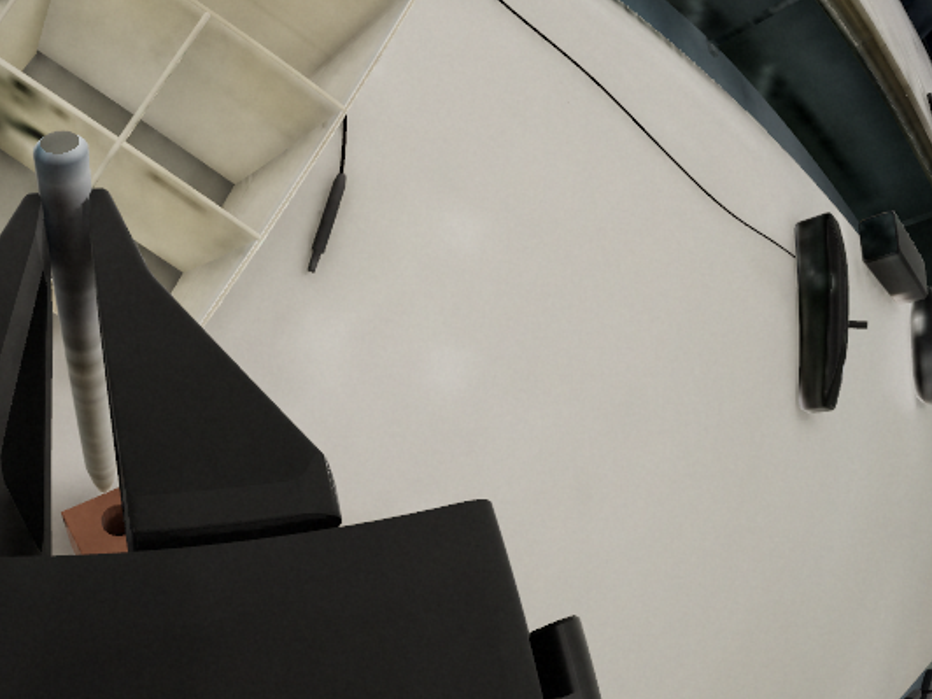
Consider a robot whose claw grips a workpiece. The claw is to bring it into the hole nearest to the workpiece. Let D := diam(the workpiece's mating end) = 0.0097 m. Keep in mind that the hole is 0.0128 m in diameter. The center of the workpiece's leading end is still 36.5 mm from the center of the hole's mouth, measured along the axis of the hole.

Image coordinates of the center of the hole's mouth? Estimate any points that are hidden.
[118, 520]

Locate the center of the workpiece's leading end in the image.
[104, 485]

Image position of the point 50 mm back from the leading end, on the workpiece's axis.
[93, 405]

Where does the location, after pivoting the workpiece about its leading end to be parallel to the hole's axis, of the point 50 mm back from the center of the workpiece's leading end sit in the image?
[92, 406]

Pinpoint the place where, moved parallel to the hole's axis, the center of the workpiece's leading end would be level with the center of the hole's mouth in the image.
[110, 525]

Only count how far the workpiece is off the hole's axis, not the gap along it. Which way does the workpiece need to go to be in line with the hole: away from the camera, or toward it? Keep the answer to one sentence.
It needs to go away from the camera.

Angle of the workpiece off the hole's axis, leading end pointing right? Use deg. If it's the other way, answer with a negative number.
0

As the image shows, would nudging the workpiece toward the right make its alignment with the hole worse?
No

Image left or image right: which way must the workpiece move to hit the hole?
Image right

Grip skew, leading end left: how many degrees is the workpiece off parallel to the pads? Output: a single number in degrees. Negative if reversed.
0
